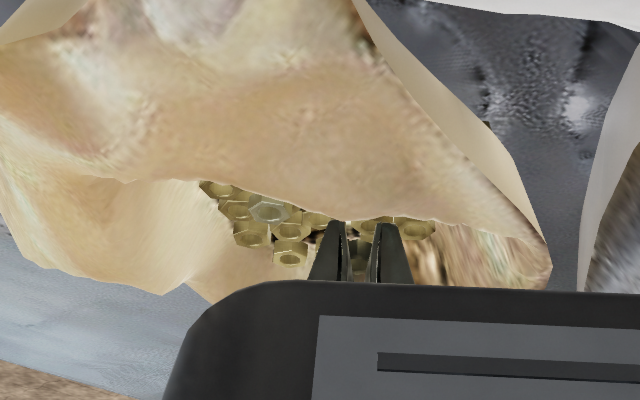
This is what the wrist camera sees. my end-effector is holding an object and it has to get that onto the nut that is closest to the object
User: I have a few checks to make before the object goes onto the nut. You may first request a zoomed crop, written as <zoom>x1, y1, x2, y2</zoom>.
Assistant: <zoom>260, 140, 460, 340</zoom>
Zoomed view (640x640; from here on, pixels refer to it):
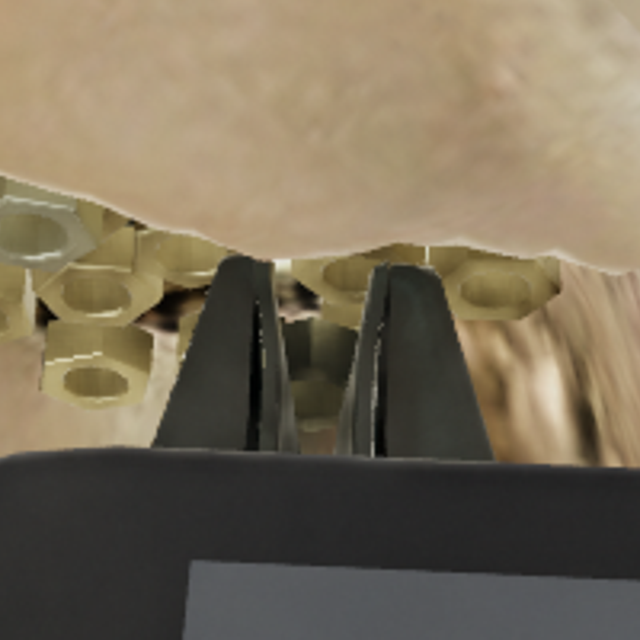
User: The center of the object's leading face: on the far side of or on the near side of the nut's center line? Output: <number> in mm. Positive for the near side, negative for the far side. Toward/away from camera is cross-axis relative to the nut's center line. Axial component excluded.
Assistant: 3.1
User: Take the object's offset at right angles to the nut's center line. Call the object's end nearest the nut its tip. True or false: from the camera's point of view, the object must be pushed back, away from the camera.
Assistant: True
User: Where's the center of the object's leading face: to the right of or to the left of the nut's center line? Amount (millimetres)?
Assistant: Right, 8.2 mm
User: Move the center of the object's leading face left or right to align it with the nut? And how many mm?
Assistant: Left, 8.2 mm
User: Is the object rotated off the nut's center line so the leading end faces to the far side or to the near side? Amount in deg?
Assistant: 0°
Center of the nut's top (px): [191, 257]
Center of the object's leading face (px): [311, 349]
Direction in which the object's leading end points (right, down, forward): [0.05, -0.83, 0.55]
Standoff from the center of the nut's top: 8.6 mm
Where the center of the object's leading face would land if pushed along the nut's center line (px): [314, 237]
